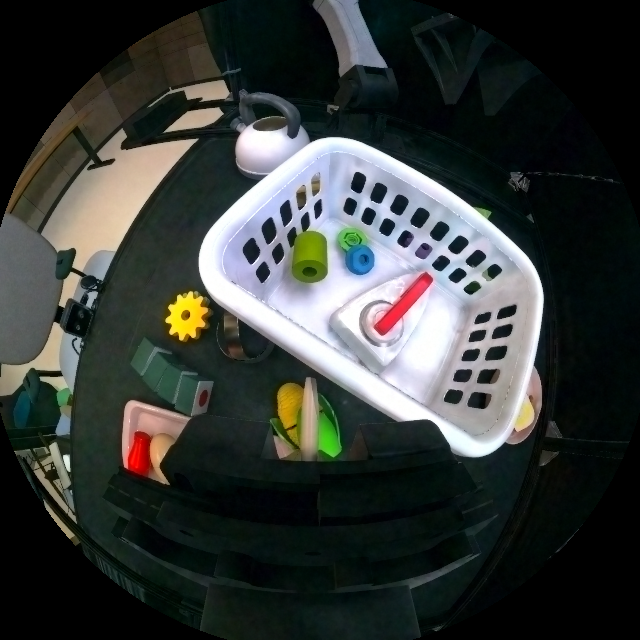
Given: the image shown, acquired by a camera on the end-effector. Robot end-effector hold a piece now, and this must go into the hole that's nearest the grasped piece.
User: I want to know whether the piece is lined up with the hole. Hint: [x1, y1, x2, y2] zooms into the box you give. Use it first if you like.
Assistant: [100, 200, 390, 490]
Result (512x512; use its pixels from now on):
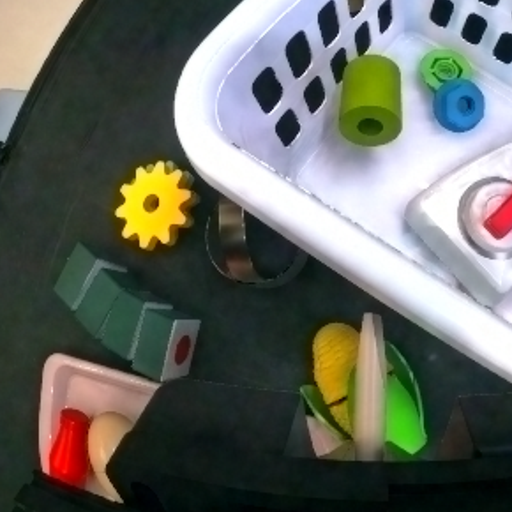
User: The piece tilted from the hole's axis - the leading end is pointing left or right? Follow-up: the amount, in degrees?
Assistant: Right, 1°
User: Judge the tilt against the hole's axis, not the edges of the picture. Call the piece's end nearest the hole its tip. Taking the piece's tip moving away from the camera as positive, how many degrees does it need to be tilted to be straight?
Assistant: 11°
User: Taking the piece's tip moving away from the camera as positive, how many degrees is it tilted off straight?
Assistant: -11°
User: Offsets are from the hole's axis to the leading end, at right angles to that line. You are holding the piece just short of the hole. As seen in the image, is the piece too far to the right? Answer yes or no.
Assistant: Yes
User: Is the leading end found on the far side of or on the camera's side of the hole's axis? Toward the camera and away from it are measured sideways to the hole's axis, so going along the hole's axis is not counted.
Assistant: Camera's side
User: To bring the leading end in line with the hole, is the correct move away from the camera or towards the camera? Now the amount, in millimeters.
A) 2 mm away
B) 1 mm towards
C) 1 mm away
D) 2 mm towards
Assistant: A
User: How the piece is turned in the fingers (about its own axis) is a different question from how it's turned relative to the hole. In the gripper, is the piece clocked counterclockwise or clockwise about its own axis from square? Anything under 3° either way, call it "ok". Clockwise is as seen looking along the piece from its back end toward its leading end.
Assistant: Counterclockwise
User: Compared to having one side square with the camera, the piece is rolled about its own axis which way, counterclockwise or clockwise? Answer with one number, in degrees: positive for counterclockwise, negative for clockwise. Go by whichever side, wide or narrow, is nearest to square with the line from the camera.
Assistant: 18
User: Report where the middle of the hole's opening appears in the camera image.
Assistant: (370, 127)
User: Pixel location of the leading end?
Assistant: (372, 313)
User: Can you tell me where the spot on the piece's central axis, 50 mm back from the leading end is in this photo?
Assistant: (369, 439)
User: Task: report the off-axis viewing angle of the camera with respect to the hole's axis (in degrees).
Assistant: 49°
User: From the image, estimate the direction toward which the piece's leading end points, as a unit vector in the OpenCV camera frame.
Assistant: [0.02, -0.95, 0.31]
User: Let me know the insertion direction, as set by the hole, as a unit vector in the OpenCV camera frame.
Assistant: [0.00, -0.87, 0.48]
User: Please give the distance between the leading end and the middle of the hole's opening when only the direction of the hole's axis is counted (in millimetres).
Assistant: 96 mm
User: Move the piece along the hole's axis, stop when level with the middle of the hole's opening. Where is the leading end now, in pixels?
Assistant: (376, 124)
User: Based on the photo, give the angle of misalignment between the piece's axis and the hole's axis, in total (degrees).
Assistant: 11°
